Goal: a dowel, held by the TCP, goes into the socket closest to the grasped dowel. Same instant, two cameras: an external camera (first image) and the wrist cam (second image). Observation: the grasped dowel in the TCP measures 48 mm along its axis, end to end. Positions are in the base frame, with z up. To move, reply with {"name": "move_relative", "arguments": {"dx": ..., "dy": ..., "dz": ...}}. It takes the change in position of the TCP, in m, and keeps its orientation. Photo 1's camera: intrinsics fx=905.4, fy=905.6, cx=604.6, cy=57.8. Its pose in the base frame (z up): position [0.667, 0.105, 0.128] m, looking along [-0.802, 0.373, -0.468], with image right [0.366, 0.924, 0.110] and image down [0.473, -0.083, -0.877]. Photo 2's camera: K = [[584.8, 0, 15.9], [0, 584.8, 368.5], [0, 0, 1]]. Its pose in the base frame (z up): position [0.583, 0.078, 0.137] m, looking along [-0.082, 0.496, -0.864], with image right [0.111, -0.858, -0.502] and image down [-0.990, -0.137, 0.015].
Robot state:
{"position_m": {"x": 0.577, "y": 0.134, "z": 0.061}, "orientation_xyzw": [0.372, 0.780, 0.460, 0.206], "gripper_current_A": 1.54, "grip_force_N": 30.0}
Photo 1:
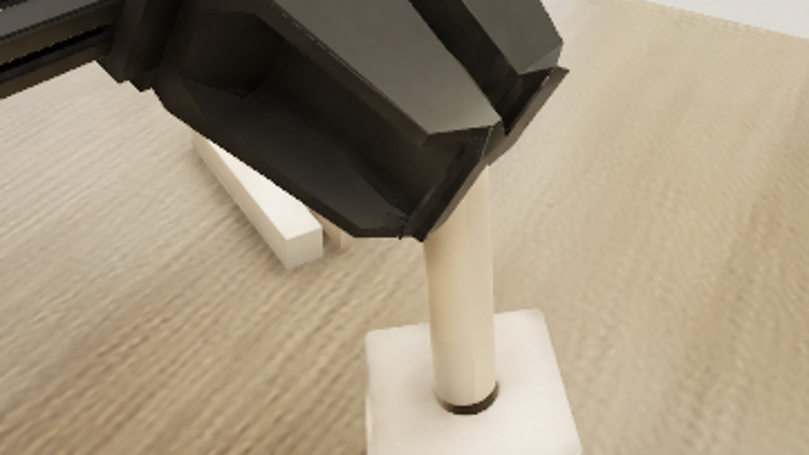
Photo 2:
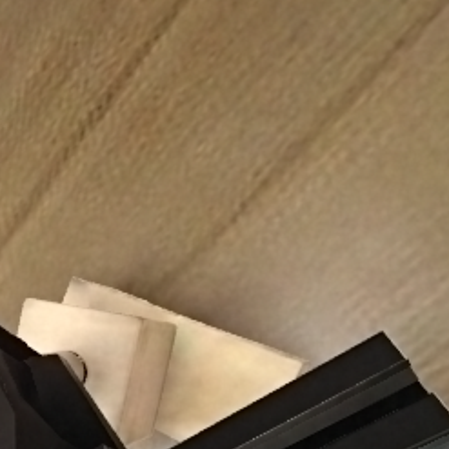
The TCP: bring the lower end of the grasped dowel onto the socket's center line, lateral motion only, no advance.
{"name": "move_relative", "arguments": {"dx": 0.000, "dy": 0.000, "dz": 0.000}}
